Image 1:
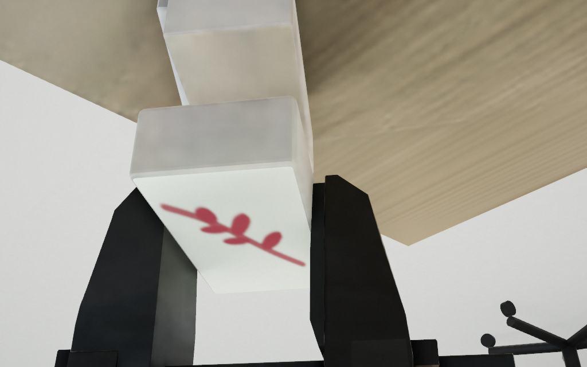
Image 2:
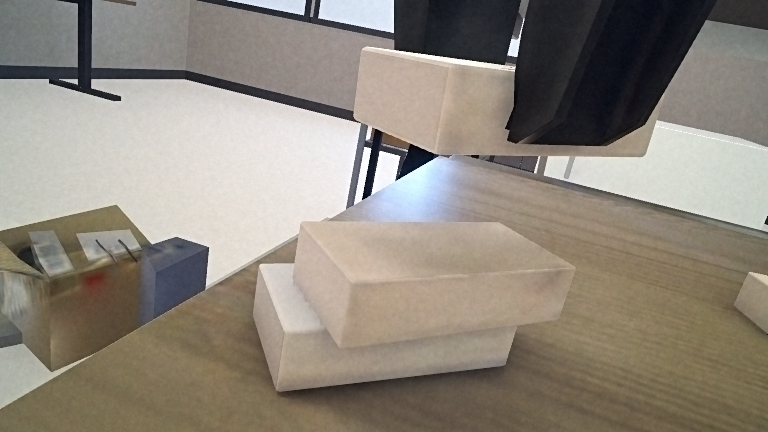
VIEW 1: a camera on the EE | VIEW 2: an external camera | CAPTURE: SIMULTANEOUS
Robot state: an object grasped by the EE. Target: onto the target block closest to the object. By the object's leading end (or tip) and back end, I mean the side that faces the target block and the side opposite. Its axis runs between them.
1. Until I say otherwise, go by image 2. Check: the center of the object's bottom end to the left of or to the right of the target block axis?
Right
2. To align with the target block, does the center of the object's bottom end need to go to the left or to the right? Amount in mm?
Left, 7.5 mm
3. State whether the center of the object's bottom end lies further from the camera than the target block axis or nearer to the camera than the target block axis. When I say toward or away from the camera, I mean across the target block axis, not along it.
Further
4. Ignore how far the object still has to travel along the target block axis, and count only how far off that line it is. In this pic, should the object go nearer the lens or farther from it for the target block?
Nearer
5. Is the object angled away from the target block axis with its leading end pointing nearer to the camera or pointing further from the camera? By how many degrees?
Further, 1.3 deg
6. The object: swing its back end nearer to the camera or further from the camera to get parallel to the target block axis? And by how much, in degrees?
Further, 1.3 deg
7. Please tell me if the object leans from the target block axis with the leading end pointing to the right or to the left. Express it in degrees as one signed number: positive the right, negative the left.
2.6
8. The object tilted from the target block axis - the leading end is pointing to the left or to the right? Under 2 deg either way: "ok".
Right
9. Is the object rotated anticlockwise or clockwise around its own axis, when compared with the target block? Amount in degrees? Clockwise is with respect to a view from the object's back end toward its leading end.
Anticlockwise, 2.1 deg
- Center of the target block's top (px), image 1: x=248, y=115
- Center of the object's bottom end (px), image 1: x=248, y=182
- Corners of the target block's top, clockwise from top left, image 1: x=159, y=34, x=293, y=22, x=314, y=174, x=216, y=181
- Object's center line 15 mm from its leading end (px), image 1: x=245, y=243
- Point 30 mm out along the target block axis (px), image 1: x=244, y=215
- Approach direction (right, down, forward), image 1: [-0.01, -0.84, 0.54]
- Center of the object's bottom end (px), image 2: x=503, y=139
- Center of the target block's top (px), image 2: x=442, y=244
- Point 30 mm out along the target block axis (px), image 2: x=473, y=116
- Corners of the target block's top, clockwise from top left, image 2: x=298, y=219, x=498, y=220, x=579, y=267, x=352, y=281
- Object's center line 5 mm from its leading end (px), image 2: x=508, y=117
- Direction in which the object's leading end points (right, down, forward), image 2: [-0.14, 0.93, 0.33]
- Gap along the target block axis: 26.1 mm
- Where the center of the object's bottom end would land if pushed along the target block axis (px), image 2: x=474, y=247
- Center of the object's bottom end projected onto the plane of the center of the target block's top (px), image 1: x=251, y=94
